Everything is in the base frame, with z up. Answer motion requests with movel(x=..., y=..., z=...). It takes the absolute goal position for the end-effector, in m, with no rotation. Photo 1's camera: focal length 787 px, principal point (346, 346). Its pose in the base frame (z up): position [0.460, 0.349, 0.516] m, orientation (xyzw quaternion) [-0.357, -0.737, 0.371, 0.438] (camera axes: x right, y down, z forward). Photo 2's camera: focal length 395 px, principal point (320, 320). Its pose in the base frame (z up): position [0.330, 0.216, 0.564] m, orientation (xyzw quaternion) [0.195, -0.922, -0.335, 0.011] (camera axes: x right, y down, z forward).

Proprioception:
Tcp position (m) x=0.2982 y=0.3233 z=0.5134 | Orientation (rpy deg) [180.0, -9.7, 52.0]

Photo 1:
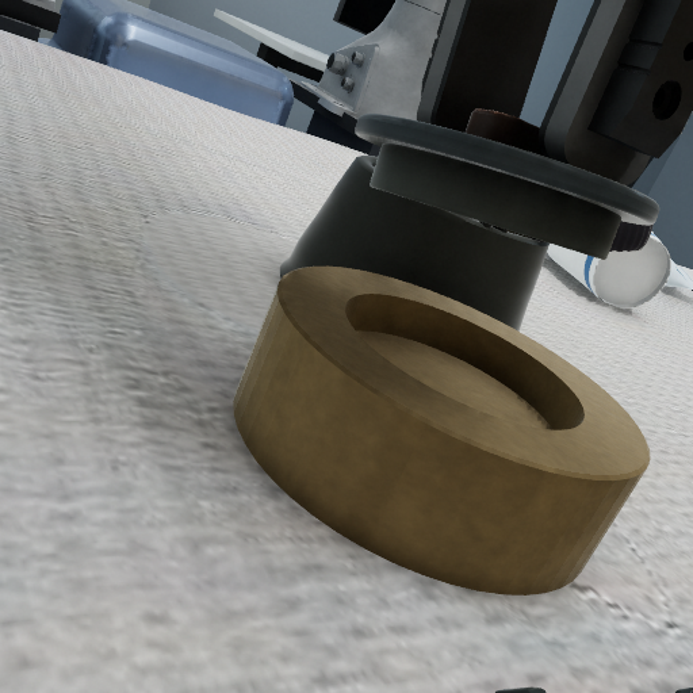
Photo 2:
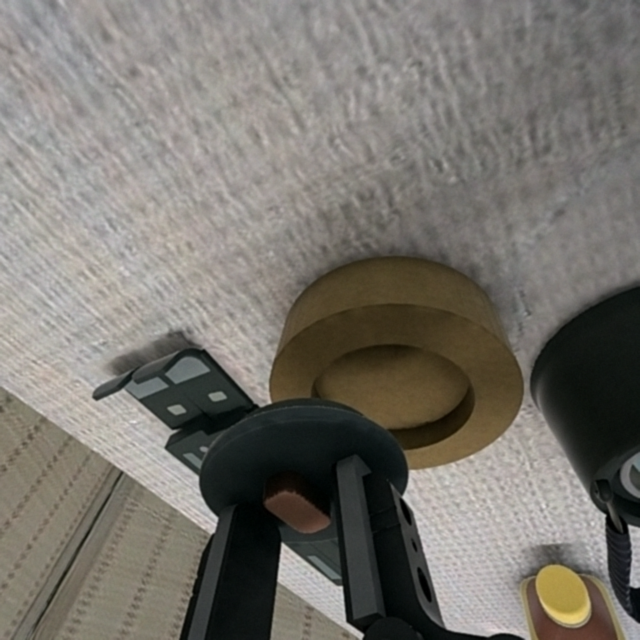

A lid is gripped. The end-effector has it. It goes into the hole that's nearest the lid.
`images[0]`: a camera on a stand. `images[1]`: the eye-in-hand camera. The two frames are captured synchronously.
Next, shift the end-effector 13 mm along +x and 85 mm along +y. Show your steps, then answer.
Now at x=0.2982 y=0.3233 z=0.5134
Move by x=0.0130 y=0.0850 z=0.0000
x: 0.2982 + 0.0130 = 0.3112
y: 0.3233 + 0.0850 = 0.4083
z: 0.5134 + 0.0000 = 0.5134
So: movel(x=0.3112, y=0.4083, z=0.5134)
